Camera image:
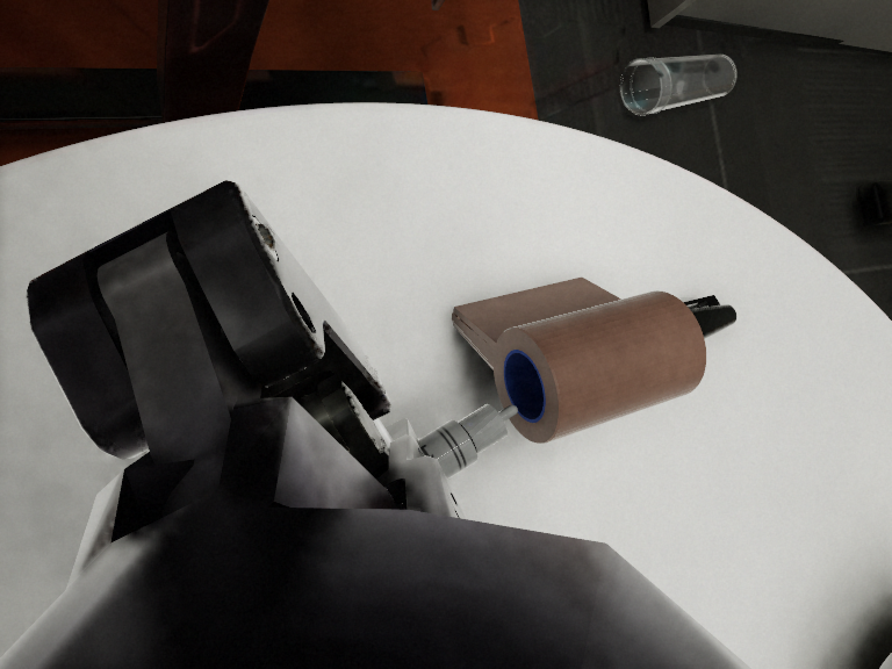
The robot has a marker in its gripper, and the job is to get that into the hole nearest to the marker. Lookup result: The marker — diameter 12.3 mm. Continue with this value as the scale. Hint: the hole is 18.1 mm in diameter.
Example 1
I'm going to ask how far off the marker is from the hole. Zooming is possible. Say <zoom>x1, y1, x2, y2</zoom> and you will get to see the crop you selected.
<zoom>390, 290, 590, 490</zoom>
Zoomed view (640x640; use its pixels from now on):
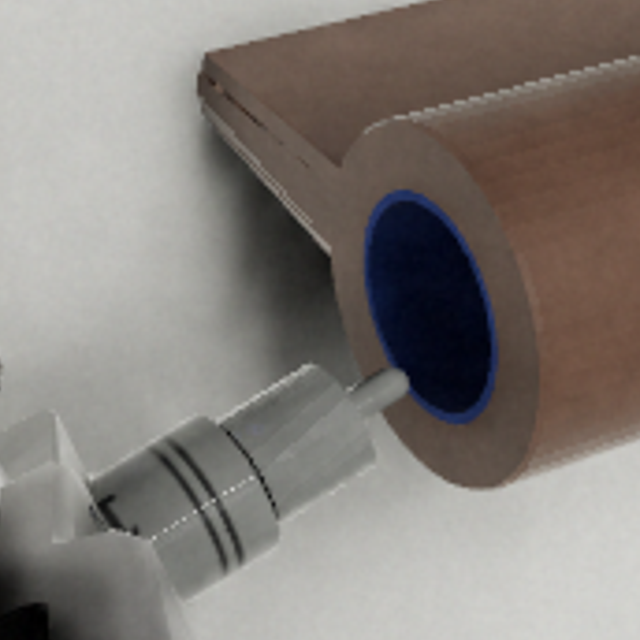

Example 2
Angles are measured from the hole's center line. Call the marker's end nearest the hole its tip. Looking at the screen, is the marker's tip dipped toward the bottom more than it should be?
No

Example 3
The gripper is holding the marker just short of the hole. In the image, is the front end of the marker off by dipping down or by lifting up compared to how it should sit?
up

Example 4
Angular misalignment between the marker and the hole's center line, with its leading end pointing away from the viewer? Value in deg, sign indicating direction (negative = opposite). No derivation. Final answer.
-8
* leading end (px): (405, 375)
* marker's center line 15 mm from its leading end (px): (254, 469)
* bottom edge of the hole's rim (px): (461, 413)
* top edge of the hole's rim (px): (394, 202)
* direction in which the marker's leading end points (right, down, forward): [0.83, -0.47, 0.30]
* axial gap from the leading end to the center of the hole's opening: 3.9 mm
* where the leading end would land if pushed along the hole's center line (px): (446, 362)
